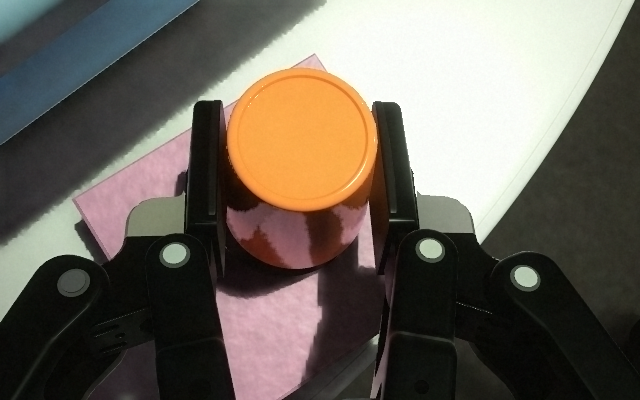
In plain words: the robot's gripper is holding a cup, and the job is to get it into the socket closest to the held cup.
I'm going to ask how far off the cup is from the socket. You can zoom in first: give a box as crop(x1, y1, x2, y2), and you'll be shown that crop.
crop(140, 70, 420, 350)
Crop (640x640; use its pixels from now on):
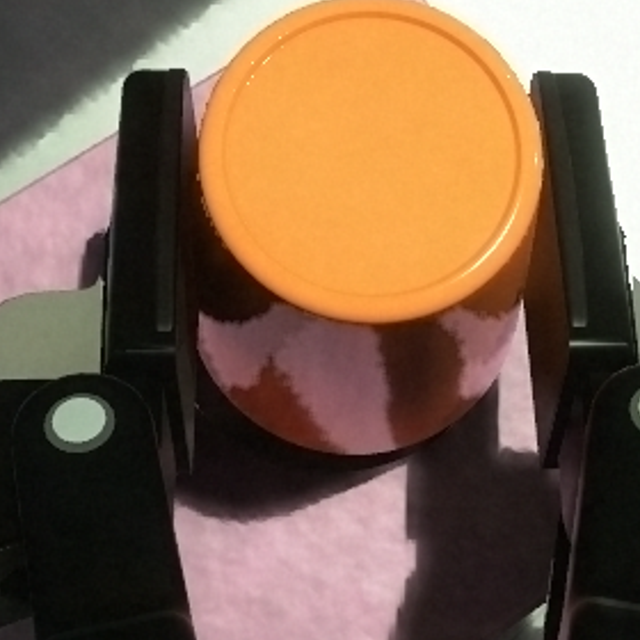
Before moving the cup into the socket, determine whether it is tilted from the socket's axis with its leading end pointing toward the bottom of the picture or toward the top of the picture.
Down
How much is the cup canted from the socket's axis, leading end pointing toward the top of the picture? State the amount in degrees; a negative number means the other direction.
-4
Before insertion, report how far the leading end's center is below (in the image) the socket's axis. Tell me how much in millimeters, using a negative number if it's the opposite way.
0.3
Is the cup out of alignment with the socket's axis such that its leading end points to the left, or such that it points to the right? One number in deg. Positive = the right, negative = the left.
0
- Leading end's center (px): (354, 289)
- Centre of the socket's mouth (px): (334, 295)
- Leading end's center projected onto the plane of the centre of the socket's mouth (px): (352, 298)
